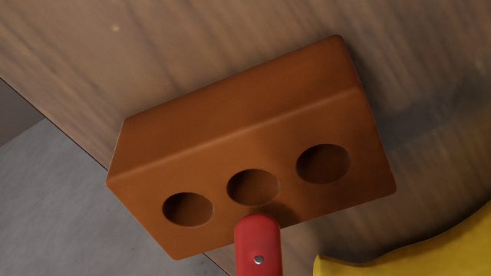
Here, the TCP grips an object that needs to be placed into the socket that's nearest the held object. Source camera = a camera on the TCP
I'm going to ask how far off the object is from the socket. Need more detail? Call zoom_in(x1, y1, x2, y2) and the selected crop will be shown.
zoom_in(180, 146, 310, 276)
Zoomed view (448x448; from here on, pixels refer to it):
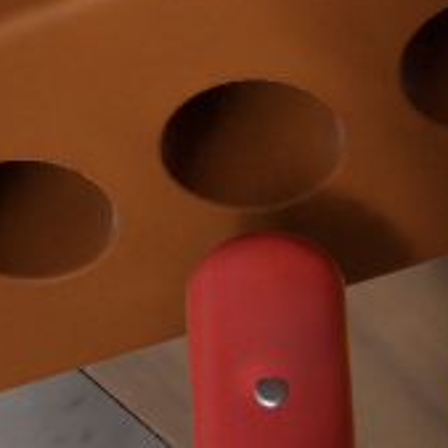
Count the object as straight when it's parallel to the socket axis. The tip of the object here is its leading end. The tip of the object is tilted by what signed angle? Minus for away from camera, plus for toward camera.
+19.5°
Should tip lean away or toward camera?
away
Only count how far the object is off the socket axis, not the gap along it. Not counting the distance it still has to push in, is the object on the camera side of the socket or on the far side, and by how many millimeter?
On the far side, 4.6 mm.
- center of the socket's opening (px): [252, 147]
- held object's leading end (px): [262, 242]
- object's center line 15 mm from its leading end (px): [270, 379]
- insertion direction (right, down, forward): [-0.04, -0.63, 0.78]
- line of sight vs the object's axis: 67.6°
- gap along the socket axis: 9.7 mm
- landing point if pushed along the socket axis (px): [257, 176]
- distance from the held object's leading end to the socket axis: 4.7 mm
